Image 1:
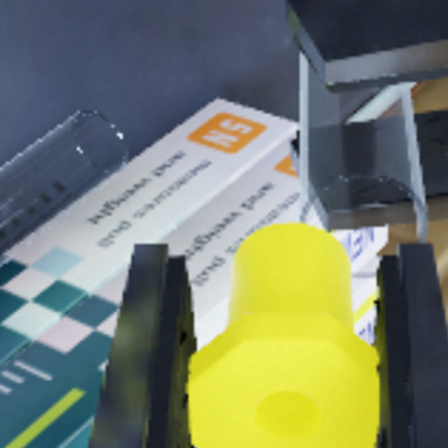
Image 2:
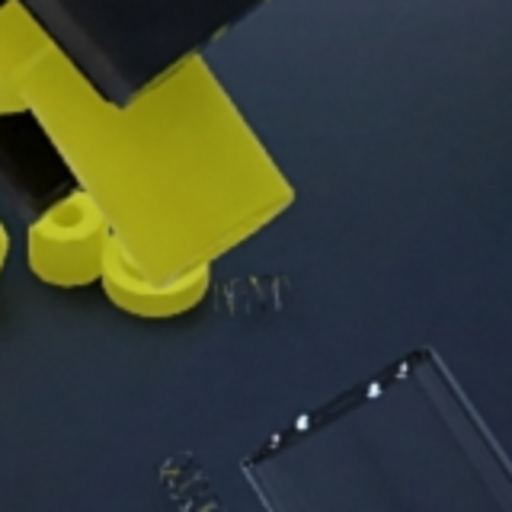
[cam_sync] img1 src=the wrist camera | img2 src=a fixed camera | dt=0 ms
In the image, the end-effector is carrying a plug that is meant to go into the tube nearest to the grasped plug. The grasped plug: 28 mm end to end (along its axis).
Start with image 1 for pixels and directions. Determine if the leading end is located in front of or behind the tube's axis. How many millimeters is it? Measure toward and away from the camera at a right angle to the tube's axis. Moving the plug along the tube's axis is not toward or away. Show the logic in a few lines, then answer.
Image 1: leading end at (291, 268), tube at (363, 228)
Image 2: leading end at (225, 244), tube at (334, 403)
Let g be the gap along the axis, d the offset away from image 1's camera, and s the offset to the right in image 1
s ≈ -10.2 mm
In image 1 it looks 4.8 mm out along the axis: 0.57 g + 0.82 d + 0.04 s = 4.8
In image 2 it looks 17.2 mm out along the axis: 1.0 g - 0.02 d - 0.04 s = 17.2
Solving: g = 16.7 mm, d = -5.2 mm
Answer: 5.2 mm in front
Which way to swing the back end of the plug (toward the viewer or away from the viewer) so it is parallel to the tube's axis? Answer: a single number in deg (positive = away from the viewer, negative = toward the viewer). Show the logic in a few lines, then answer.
If it were straight, the plug would be seen about 36° from end-on
It's seen about 38° from end-on
Its back end leans 38 - 36 = 2° away from the viewer, so its leading end points toward the viewer
Answer: -2
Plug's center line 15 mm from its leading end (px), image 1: (289, 341)
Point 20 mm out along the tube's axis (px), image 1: (368, 312)
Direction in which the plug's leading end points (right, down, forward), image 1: [0.02, -0.55, 0.83]
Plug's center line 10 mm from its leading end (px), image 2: (165, 156)
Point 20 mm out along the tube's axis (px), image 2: (203, 201)
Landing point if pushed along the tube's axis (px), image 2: (326, 401)
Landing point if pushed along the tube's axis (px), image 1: (292, 200)
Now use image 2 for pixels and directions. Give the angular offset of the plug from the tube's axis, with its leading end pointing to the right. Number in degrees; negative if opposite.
1
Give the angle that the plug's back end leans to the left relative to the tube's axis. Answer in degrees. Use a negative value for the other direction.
1
